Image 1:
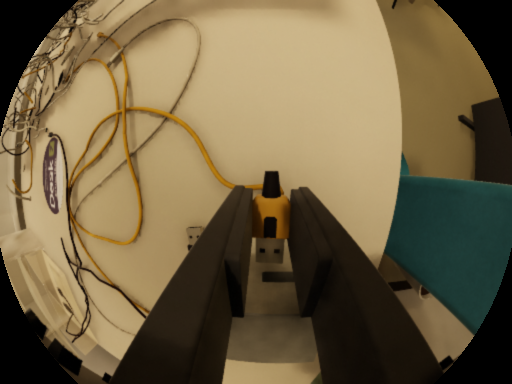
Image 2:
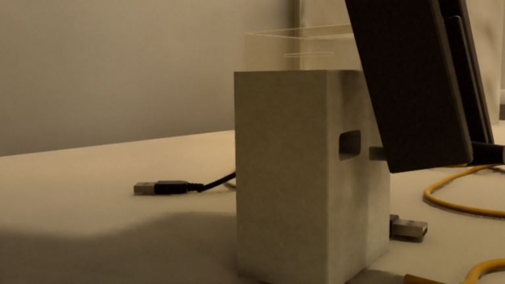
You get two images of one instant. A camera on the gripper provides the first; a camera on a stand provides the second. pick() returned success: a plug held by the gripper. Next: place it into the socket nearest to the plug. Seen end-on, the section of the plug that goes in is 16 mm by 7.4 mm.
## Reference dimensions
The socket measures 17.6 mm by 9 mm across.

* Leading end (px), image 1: (269, 260)
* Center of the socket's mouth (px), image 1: (280, 276)
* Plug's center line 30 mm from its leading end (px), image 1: (271, 194)
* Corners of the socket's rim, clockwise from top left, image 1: (261, 271), (299, 271), (301, 281), (260, 282)
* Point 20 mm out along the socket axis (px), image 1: (282, 235)
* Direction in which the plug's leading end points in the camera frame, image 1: [0.00, 0.99, 0.17]
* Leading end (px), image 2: (376, 152)
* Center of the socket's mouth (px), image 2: (350, 144)
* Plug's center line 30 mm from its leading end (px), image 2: (471, 153)
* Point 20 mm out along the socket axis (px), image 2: (410, 148)
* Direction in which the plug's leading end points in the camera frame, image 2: [-0.81, -0.01, 0.59]
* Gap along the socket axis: 6.9 mm
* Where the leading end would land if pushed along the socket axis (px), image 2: (356, 150)
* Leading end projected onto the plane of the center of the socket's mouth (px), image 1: (269, 273)
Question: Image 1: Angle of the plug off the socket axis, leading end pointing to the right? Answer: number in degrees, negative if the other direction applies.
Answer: -2
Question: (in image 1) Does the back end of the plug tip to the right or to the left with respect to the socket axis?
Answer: Right
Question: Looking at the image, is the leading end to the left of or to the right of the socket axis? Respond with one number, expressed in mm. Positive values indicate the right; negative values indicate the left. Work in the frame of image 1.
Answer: -5.3
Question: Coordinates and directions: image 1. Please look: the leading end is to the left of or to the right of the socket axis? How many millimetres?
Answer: Left, 5.3 mm
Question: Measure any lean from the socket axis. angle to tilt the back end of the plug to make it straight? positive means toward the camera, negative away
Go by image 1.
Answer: -3°
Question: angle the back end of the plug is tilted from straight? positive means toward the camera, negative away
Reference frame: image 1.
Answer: +3°
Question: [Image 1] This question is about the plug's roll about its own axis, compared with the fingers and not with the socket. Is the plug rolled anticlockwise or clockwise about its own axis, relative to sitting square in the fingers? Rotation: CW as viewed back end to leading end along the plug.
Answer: Clockwise
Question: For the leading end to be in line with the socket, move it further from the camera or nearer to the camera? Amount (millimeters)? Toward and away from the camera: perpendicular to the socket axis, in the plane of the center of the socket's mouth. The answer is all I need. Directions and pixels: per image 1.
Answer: Nearer, 2.6 mm
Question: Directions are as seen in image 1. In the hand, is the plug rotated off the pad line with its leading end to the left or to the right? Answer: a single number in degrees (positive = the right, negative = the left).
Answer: 1
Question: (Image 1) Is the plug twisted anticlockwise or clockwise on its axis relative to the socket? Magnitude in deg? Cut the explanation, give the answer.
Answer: Clockwise, 2 degrees
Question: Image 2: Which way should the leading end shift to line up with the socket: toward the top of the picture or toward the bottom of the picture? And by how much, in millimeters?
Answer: Up, 1.9 mm
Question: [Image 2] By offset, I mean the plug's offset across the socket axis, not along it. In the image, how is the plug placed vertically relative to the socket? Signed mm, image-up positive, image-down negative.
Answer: -1.9 mm
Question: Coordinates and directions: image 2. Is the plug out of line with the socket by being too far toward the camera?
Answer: No
